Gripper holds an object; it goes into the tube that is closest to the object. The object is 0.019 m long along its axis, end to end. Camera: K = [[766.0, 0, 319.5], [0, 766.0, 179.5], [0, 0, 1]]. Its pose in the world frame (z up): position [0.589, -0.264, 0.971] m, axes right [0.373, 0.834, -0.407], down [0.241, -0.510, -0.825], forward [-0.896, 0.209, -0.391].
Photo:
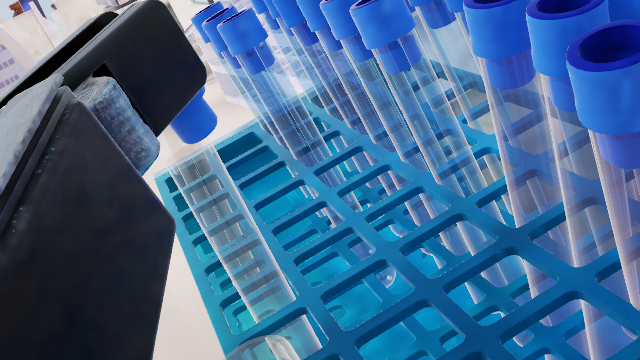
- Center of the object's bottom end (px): [201, 131]
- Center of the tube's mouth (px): [187, 152]
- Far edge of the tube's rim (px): [184, 146]
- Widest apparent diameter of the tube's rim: 43 px
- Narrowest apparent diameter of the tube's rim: 13 px
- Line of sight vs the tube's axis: 73 deg
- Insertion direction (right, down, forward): [0.41, 0.83, 0.39]
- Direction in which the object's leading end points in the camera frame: [0.50, 0.70, 0.51]
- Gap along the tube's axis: 2 mm
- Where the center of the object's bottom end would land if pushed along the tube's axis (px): [206, 139]
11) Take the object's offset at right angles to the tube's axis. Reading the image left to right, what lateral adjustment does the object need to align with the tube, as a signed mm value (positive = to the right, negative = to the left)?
-5 mm
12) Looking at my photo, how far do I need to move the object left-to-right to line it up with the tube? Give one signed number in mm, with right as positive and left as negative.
-5 mm
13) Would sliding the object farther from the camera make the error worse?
Yes
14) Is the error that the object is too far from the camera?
Yes
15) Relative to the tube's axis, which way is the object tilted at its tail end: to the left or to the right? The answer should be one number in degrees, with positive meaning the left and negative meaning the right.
9
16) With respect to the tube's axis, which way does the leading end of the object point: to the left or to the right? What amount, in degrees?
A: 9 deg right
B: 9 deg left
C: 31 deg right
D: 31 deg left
A
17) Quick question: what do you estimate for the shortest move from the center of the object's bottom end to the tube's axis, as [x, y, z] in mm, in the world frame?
[1.0, -5.3, 0.0]
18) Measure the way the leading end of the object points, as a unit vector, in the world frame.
[-0.10, 0.17, -0.98]
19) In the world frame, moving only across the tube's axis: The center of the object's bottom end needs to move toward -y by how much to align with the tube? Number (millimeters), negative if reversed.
5
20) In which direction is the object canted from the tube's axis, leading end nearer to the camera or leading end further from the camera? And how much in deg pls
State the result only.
7 deg further
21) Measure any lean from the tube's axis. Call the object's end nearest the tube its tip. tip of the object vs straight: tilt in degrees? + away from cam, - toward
+7°
